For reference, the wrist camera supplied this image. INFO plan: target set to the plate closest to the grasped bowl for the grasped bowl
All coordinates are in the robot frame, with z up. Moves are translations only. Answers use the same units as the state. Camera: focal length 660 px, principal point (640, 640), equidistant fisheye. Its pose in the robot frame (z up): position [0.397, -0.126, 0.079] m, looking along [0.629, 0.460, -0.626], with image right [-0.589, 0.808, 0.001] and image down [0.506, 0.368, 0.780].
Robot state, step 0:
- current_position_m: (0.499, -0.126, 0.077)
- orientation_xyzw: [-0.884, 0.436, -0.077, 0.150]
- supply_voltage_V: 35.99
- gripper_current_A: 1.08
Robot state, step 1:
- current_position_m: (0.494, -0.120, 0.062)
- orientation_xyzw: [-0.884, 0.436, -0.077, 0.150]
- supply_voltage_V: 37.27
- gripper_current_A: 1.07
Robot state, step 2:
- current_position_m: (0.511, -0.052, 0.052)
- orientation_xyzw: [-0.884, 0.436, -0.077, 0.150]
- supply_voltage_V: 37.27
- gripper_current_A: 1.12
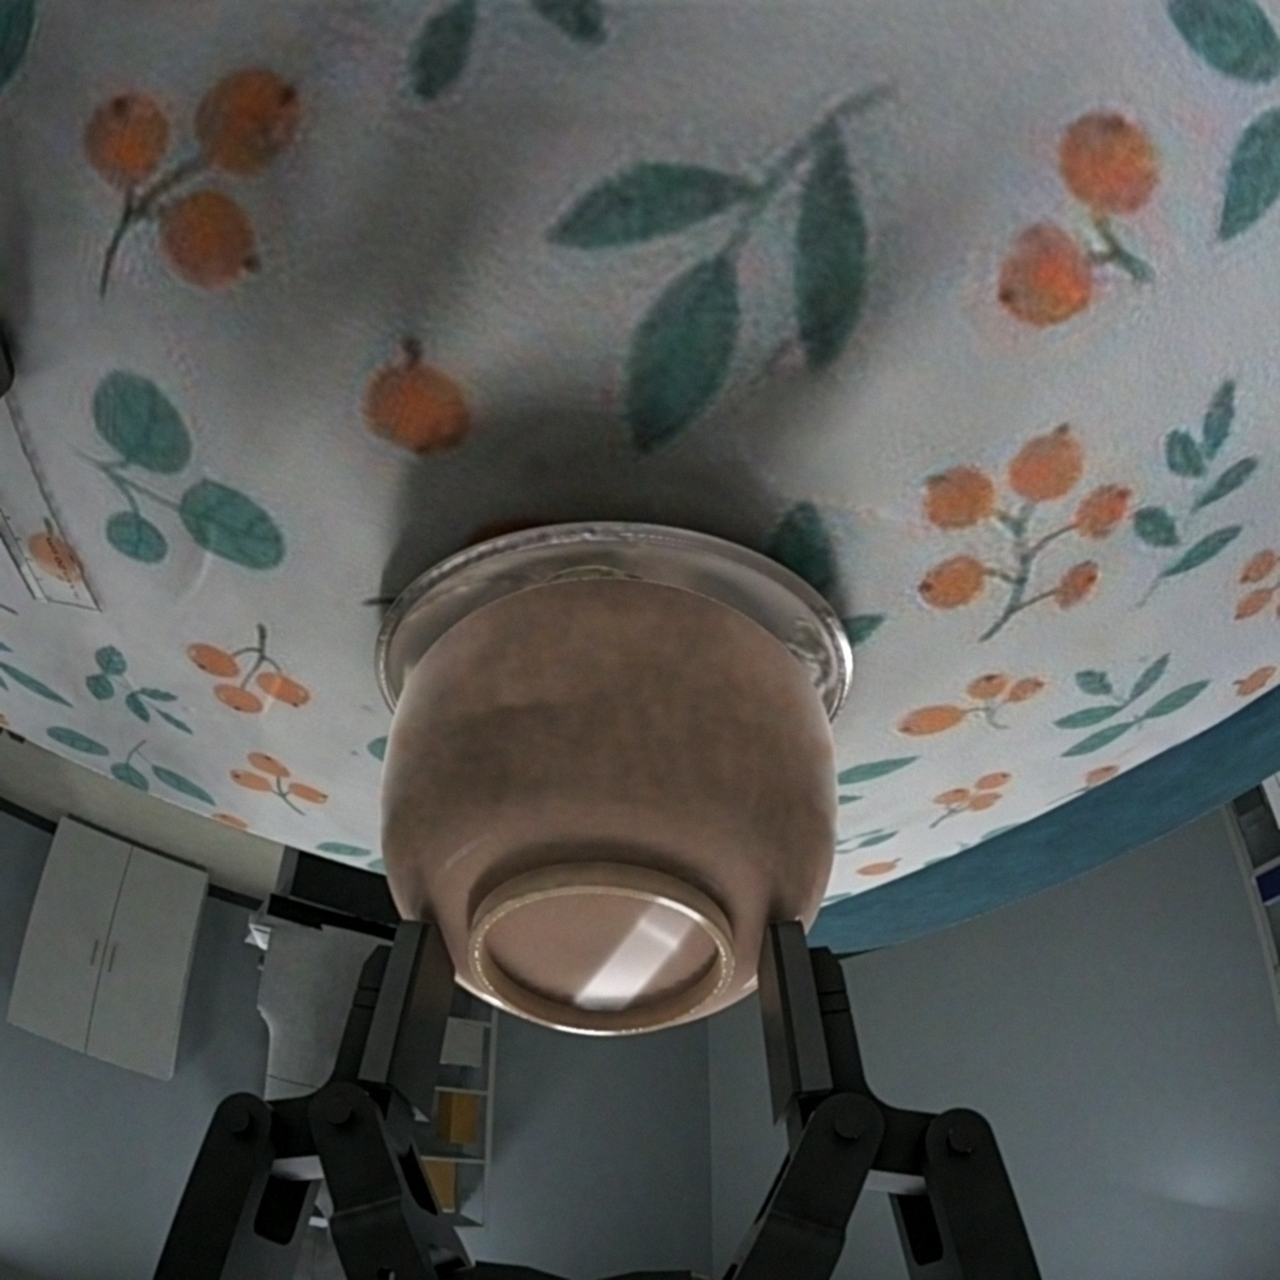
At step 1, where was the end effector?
(0.494, -0.120, 0.062)
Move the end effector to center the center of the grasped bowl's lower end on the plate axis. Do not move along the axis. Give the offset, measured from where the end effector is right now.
(0.005, 0.003, 0.000)
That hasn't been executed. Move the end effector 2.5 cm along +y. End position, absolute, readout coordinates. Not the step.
(0.511, -0.027, 0.052)
